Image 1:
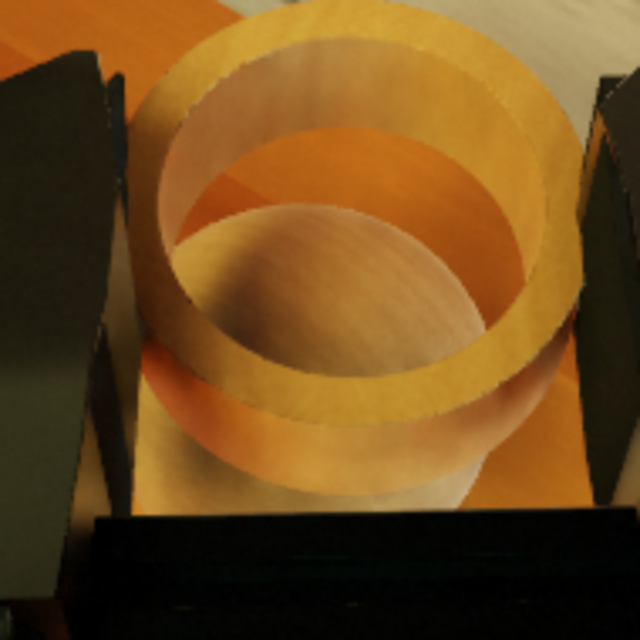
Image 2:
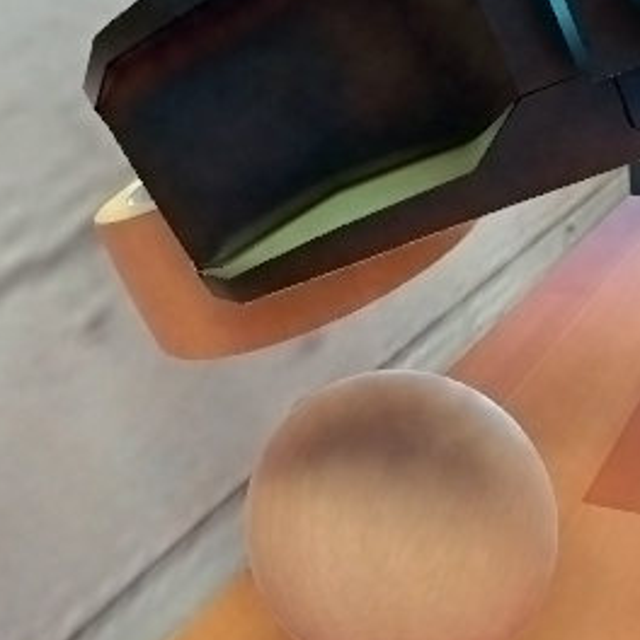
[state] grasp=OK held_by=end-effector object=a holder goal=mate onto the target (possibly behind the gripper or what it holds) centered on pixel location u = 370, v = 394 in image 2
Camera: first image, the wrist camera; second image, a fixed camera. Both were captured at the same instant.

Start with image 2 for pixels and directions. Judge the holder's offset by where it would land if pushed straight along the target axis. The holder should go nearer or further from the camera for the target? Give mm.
Nearer, 5 mm.
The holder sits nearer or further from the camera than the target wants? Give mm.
Further, 5 mm.
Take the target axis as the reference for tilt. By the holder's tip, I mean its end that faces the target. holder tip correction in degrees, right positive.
-13
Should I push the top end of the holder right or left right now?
Right
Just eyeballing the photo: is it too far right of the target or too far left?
It's too far left.
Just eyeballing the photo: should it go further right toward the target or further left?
It should go further right.
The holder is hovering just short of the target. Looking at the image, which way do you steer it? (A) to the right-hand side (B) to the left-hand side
A
